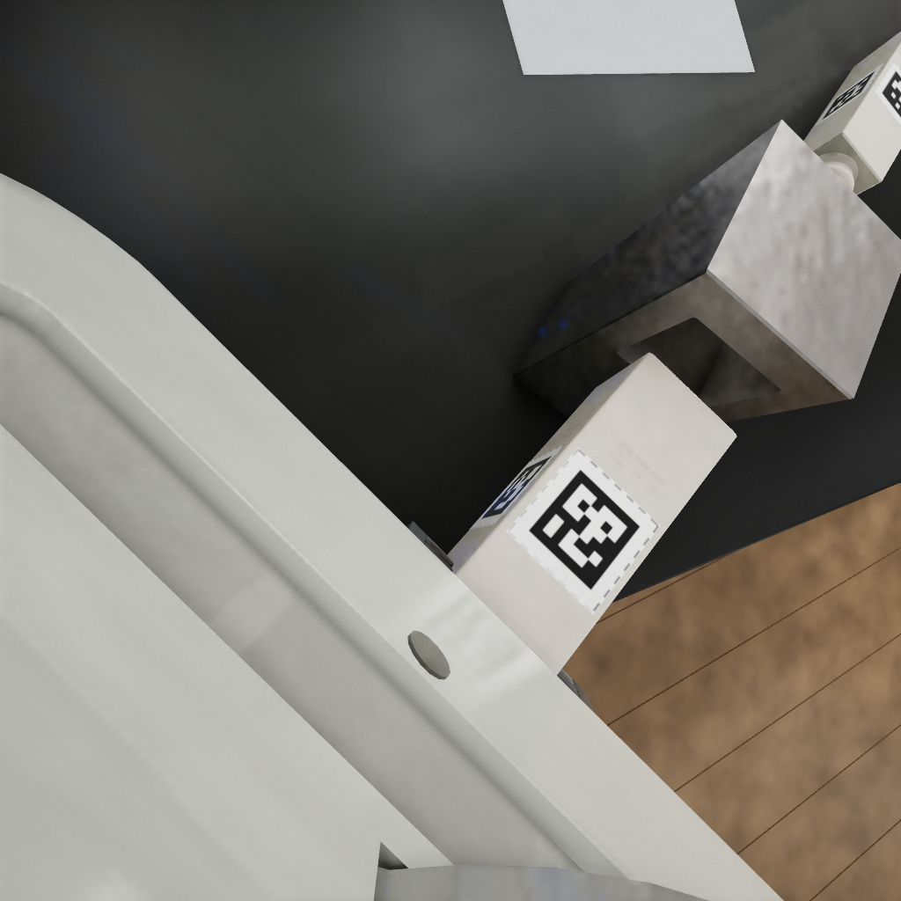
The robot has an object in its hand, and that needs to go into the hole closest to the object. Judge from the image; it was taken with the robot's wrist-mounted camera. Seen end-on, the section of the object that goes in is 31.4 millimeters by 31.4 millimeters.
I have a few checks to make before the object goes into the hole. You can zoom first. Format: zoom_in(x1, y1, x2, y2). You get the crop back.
zoom_in(341, 130, 901, 690)
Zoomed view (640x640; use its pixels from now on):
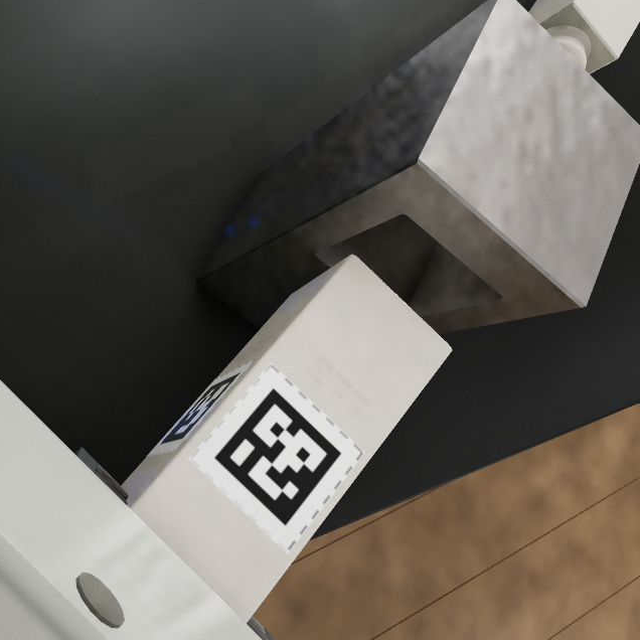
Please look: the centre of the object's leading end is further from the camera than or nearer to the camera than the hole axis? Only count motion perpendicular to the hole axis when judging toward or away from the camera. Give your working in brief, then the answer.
Leading end at x=364, y=318, hole at x=401, y=274
Gap along the axis ≈ 14.0 mm
Pushed straight in, it lands at x=386, y=273
Its miss has a component of 4.5 px further from the camera
Scale that way ≈ 2.27 px/mm
Offset = 4.5 / 2.27 = 2.0 mm
So: further
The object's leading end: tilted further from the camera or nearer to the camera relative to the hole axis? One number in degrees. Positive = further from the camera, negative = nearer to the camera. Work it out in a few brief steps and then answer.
If it were straight, the object would be seen about 61° from end-on
It's seen about 57° from end-on
Its back end leans 61 - 57 = 4° nearer to the camera, so its leading end points further from the camera
So: 4
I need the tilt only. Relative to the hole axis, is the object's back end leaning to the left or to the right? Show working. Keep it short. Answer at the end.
Leading end at x=364, y=318
50 mm back along its center line: x=241, y=467
If it were straight, that would be at x=278, y=496
The difference has a component of 44.8 px to the left
At about 4.58 px/mm, that's 44.8 / 4.58 = 9.8 mm
Its back end leans asin(9.8 / 50) = 11° that way, so its leading end points to the right
So: left
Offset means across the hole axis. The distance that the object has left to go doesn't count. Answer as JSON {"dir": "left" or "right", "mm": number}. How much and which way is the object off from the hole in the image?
{"dir": "left", "mm": 3.2}
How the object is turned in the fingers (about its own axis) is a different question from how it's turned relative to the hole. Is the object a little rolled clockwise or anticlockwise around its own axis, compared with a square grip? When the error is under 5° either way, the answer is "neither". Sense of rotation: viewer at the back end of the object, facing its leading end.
neither
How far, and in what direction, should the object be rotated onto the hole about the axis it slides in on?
9 degrees clockwise
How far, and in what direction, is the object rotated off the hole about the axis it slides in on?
9 degrees counterclockwise
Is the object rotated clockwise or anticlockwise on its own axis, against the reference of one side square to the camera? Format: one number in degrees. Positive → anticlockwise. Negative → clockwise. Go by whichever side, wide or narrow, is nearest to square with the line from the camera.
-15
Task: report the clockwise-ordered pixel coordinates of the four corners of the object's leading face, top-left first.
x=290, y=293, x=354, y=251, x=455, y=348, x=373, y=373
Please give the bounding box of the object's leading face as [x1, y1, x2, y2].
[290, 251, 455, 373]
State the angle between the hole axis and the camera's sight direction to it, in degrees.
57°
